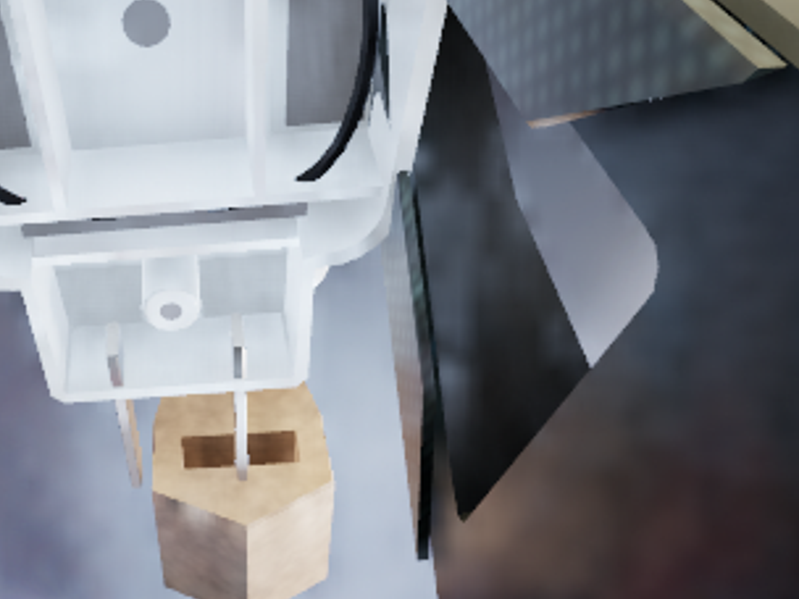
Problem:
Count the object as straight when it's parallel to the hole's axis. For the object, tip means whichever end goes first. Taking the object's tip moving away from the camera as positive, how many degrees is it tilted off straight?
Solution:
7°

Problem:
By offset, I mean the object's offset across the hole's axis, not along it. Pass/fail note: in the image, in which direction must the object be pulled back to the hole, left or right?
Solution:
Right

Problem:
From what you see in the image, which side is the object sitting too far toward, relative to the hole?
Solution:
The left

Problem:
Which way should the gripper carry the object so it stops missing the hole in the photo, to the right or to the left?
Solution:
It should carry it to the right.

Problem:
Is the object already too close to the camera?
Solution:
Yes

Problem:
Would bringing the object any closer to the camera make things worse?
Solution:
Yes

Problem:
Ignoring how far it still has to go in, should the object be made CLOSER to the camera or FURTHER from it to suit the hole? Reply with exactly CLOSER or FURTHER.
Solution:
FURTHER
